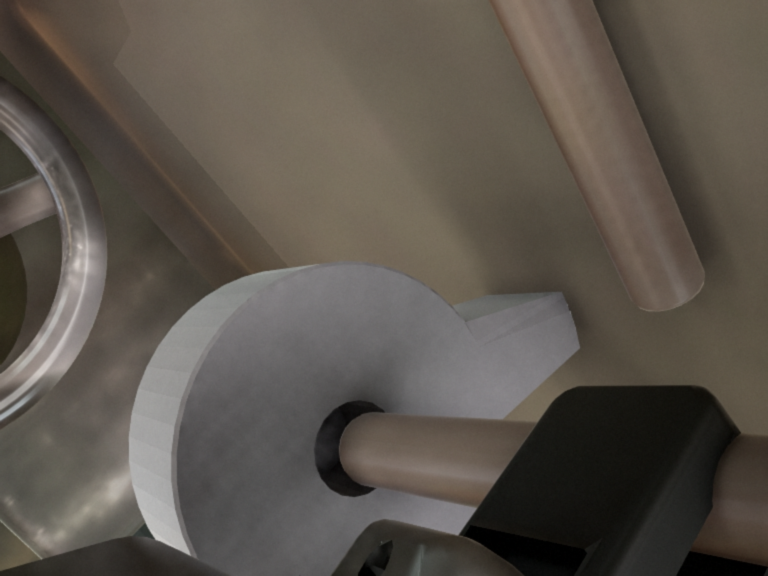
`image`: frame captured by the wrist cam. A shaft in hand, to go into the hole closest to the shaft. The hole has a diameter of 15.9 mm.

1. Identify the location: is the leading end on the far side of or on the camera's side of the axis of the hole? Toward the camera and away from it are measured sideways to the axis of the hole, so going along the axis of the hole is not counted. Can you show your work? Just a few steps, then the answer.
Leading end at [368, 448], hole at [357, 448]
Gap along the axis ≈ 0.3 mm
Pushed straight in, it lands at [367, 448]
Its miss has a component of 9.8 px away from the camera
Scale that way ≈ 5.09 px/mm
Offset = 9.8 / 5.09 = 1.9 mm
=> Far side
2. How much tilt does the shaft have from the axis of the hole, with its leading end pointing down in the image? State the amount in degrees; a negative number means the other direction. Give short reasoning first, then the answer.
Leading end at [368, 448]
50 mm back along its center line: [587, 476]
If it were straight, that would be at [584, 501]
The difference has a component of 25.2 px up in the image
At about 8.63 px/mm, that's 25.2 / 8.63 = 2.9 mm
Its back end leans asin(2.9 / 50) = 3° that way, so its leading end points down in the image
=> 3
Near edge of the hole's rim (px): [315, 438]
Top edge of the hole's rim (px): [368, 401]
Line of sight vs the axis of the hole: 31 degrees
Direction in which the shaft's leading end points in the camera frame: [-0.53, 0.10, 0.84]
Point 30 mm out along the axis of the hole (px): [466, 475]
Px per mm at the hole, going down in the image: 6.1
